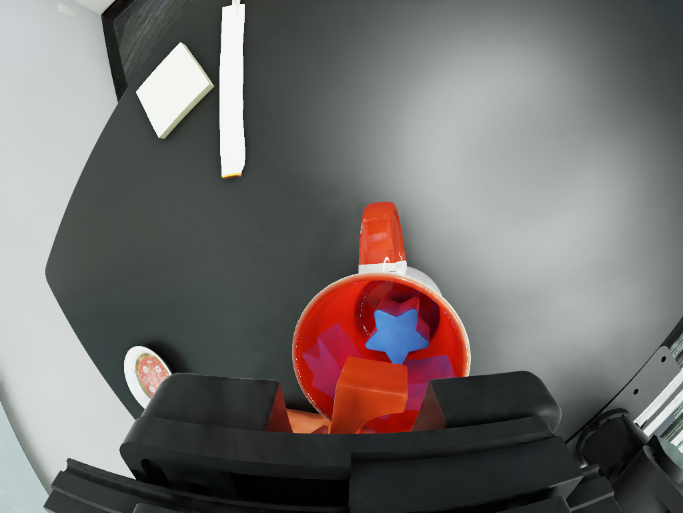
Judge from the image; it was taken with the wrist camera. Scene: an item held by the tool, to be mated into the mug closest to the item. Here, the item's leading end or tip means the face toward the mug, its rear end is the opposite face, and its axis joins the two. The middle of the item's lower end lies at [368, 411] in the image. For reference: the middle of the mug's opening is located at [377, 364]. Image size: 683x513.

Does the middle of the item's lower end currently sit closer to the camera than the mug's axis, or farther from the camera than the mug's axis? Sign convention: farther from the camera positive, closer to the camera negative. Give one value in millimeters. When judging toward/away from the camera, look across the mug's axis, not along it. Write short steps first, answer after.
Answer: Leading end at [368, 411], mug at [377, 364]
Gap along the axis ≈ 2.0 mm
Pushed straight in, it lands at [369, 409]
Its miss has a component of 46.0 px farther from the camera
Scale that way ≈ 1.74 px/mm
Offset = 46.0 / 1.74 = 26.4 mm
=> 26.4
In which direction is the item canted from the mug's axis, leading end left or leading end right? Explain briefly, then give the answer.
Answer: Leading end at [368, 411]
10 mm back along its center line: [366, 422]
If it were straight, that would be at [364, 421]
The difference has a component of 1.8 px right
At about 2.05 px/mm, that's 1.8 / 2.05 = 0.9 mm
Its rear end leans asin(0.9 / 10) = 5° that way, so its leading end points left
=> left
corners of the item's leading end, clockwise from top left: [347, 355], [407, 364], [386, 459], [333, 450]
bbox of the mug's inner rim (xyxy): [297, 279, 463, 434]
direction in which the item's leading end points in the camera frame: [0.17, -0.11, 0.98]
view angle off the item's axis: 32 degrees
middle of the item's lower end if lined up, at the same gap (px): [376, 365]
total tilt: 5 degrees
